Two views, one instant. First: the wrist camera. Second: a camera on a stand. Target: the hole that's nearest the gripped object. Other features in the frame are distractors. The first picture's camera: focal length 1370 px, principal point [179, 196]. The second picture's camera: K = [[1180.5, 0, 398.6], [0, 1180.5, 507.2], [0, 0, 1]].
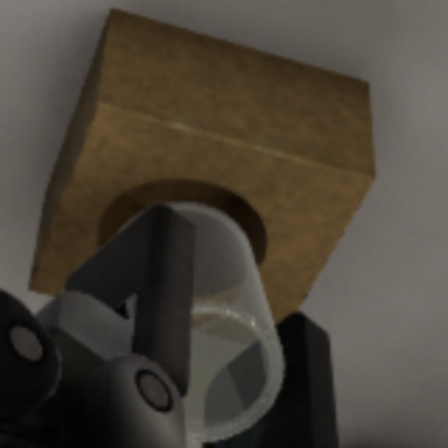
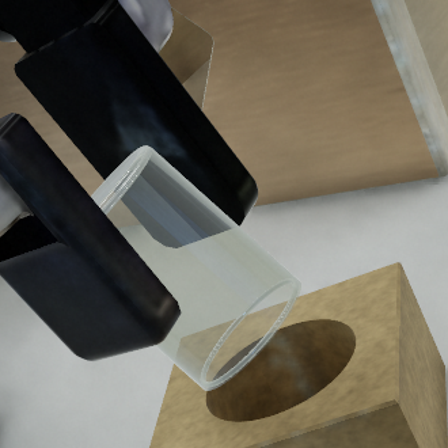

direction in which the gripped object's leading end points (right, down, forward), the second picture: [0.69, 0.60, 0.42]
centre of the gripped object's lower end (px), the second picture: [250, 334]
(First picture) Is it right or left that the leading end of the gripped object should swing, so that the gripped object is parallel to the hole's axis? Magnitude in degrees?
8 degrees right
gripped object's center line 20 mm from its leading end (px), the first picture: [193, 332]
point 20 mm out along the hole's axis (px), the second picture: [227, 269]
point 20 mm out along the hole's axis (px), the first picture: [175, 334]
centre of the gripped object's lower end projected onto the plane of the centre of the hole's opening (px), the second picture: [271, 373]
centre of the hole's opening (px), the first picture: [182, 240]
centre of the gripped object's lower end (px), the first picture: [178, 270]
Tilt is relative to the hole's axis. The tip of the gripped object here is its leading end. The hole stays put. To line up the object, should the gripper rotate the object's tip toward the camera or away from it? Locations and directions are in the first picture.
Rotate the tip 21° toward the camera.
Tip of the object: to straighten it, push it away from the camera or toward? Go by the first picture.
Toward
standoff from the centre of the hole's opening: 8.1 mm
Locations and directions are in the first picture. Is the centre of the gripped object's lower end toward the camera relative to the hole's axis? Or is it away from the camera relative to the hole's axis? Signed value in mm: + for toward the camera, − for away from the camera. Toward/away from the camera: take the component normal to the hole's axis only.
1.6
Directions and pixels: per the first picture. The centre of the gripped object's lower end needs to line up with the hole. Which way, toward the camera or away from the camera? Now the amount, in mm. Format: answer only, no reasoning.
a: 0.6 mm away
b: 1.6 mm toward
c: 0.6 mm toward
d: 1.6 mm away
d
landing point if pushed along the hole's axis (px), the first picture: [181, 233]
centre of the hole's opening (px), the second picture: [280, 368]
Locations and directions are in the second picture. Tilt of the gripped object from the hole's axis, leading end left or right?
right
